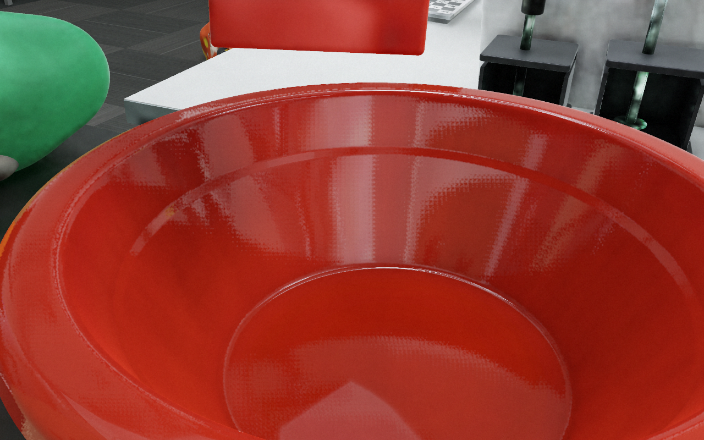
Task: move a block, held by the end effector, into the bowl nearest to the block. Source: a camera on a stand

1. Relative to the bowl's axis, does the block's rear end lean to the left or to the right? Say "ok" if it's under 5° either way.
ok

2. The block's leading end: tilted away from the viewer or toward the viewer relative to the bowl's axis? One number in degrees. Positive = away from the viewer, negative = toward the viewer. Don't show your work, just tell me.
0

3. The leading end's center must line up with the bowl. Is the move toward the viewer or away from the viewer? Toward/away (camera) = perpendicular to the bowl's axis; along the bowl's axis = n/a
Toward

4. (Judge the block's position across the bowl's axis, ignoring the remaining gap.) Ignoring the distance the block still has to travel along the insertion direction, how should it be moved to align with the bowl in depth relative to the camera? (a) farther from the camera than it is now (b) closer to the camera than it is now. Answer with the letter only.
b

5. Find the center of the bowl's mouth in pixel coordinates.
[406, 197]

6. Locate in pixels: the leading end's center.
[330, 24]

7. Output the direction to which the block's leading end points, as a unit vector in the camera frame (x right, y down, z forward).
[0.00, 0.86, 0.51]

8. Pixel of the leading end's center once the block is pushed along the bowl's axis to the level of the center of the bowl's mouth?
[330, 149]

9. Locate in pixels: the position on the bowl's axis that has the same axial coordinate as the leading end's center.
[416, 57]
